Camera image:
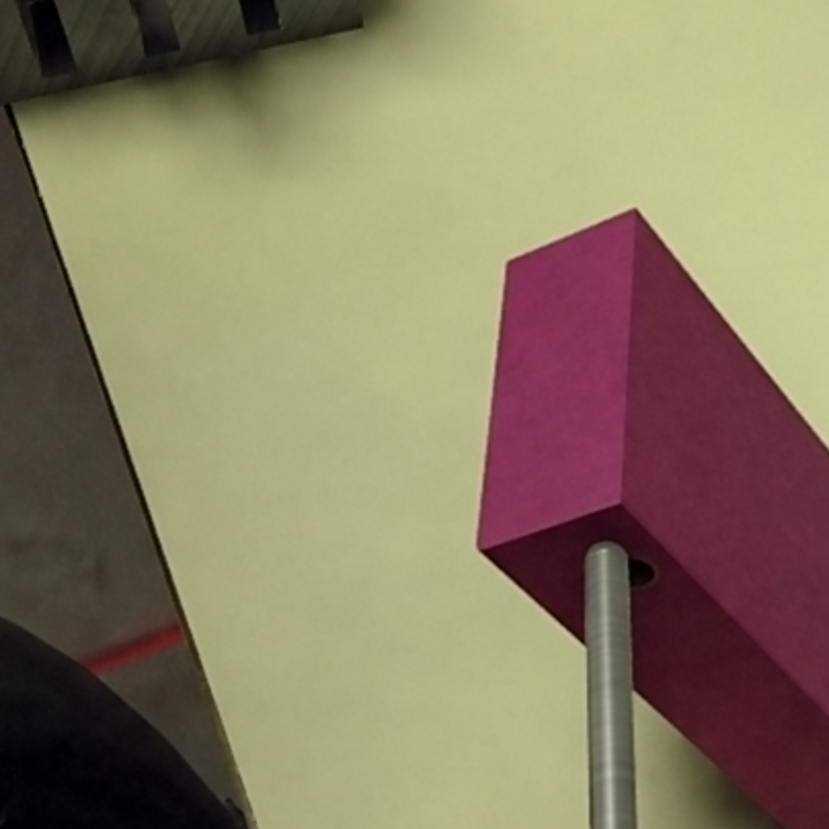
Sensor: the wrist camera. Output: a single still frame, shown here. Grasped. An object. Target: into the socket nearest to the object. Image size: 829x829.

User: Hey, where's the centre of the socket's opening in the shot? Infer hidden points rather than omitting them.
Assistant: (630, 573)
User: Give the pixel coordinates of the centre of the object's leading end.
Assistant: (605, 546)
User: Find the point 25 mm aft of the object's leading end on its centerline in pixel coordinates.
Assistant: (611, 756)
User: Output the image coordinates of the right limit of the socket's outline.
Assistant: (654, 574)
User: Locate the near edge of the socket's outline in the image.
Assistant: (631, 559)
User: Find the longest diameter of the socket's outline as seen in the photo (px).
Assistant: 48 px
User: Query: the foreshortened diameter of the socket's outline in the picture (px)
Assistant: 28 px
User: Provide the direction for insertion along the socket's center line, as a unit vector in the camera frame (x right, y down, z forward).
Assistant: [0.04, -0.82, 0.58]
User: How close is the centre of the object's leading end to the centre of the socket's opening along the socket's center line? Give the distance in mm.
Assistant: 1.5 mm
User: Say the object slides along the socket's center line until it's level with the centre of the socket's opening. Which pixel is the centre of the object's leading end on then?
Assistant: (606, 533)
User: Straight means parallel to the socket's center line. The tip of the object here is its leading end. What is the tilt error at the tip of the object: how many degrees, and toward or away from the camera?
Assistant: 2° away from the camera
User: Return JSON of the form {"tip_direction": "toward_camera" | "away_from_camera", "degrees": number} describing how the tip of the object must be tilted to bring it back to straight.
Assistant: {"tip_direction": "toward_camera", "degrees": 2}
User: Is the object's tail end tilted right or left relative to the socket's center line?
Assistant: Right
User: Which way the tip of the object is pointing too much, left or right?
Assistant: It points too much to the left.
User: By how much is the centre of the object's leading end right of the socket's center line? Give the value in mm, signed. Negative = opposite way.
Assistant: -2.7
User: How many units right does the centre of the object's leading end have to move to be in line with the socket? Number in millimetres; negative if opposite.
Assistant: 2.7
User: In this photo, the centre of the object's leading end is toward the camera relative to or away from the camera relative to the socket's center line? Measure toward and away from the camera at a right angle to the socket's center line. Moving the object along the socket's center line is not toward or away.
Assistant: Toward
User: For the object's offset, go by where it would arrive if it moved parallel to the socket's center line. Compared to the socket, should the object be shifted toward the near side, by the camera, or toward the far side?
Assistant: Toward the far side, 6.7 mm.
